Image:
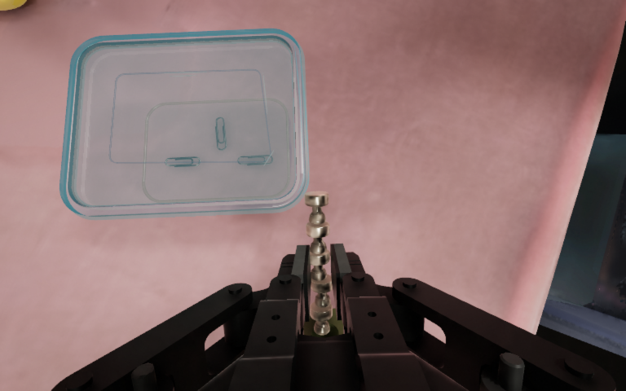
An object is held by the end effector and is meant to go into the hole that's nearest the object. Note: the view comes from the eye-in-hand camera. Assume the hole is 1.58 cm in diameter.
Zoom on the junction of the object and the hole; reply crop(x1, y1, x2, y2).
crop(270, 251, 410, 391)
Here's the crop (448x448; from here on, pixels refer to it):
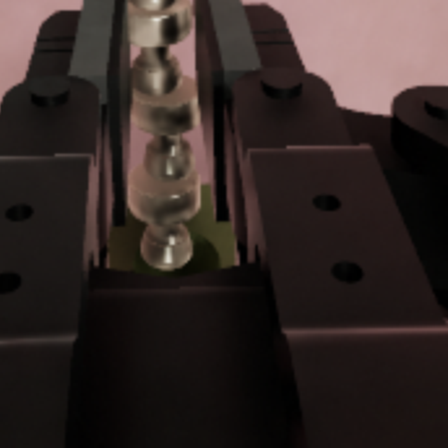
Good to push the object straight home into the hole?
No. Tilt the object's back end 12° to the near side, pivoting on its leading end. Move the object 1.8 mm right. Then push it straight in.
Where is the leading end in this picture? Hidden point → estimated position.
[167, 257]
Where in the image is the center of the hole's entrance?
[177, 263]
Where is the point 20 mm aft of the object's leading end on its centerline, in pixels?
[163, 157]
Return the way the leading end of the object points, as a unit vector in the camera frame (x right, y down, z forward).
[0.04, 0.98, 0.19]
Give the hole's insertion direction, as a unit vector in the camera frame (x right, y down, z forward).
[0.04, 0.92, 0.39]
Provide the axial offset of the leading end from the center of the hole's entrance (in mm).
1.5
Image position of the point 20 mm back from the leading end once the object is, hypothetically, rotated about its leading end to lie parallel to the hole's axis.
[164, 172]
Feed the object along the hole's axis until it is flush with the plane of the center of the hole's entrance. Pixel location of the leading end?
[167, 263]
